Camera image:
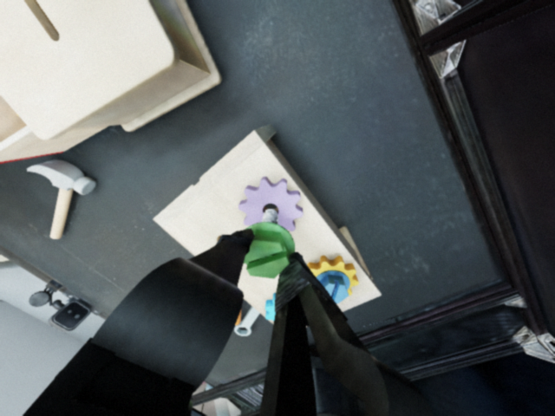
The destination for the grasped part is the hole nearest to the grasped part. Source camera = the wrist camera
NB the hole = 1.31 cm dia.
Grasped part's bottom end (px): (270, 214)
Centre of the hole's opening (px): (270, 210)
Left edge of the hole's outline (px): (262, 209)
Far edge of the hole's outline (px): (269, 217)
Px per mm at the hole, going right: 1.2
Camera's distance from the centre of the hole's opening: 16.3 cm
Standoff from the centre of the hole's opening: 2.0 mm
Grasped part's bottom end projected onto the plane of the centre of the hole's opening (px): (270, 213)
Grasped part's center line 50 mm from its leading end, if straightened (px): (263, 254)
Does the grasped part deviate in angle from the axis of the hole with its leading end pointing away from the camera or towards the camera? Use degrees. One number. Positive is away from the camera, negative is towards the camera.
+3.9
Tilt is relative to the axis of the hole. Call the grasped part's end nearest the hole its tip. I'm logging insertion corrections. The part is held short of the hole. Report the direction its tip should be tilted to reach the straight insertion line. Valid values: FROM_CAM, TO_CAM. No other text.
TO_CAM
